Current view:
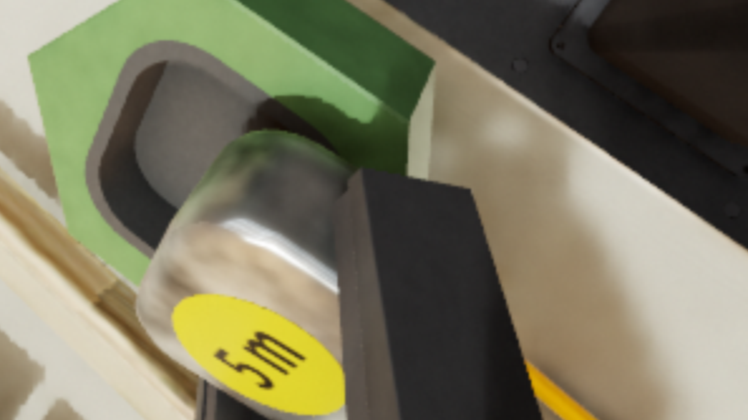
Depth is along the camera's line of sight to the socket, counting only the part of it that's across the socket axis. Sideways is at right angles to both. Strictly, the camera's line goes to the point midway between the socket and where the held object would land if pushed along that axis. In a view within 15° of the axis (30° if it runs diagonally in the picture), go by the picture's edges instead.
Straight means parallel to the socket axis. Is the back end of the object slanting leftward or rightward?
It slants rightward.
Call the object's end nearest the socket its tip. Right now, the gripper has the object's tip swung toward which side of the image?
Left
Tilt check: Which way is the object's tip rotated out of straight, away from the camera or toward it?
The tip is rotated 9° toward the camera.
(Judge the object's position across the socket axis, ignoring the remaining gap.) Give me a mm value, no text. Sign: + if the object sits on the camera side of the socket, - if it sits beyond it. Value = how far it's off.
18.9
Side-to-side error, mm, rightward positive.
28.7 mm
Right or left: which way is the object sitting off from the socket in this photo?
right
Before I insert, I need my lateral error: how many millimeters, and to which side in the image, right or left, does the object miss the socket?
28.7 mm, right
